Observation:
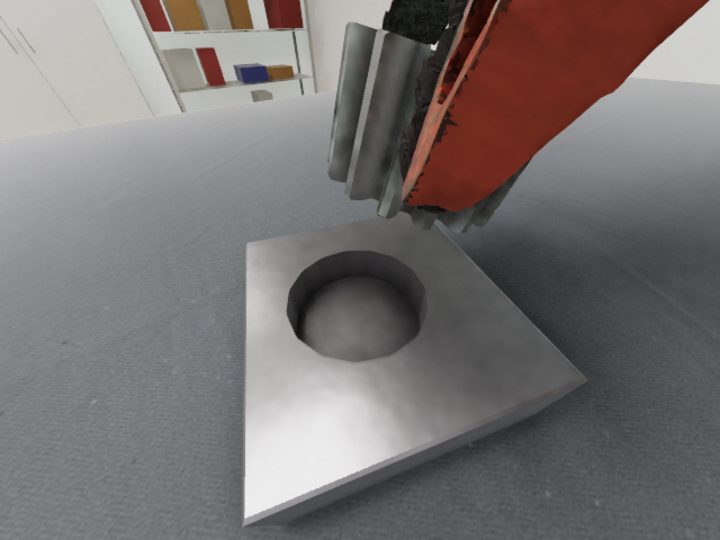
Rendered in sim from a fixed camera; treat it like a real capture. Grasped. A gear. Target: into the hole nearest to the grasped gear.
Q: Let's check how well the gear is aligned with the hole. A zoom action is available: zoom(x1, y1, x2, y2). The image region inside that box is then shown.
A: zoom(140, 20, 540, 420)
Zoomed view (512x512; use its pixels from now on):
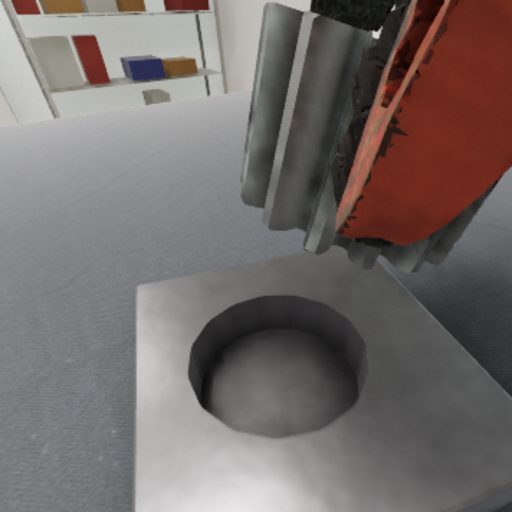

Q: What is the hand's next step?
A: Tilt the gear's tail end 14 degrees left and 2 degrees closer to the camera, pivoting on its lower end. Shift the gear 13.5 mm left and 8.9 mm closer to the camera. Then slide it straight in.
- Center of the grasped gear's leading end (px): [344, 209]
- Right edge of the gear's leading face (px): [442, 236]
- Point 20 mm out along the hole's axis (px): [275, 292]
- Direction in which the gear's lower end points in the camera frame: [-0.23, 0.71, 0.67]
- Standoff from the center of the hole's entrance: 34.7 mm
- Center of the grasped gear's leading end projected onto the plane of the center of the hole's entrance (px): [329, 329]
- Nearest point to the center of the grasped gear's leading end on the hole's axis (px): [272, 230]
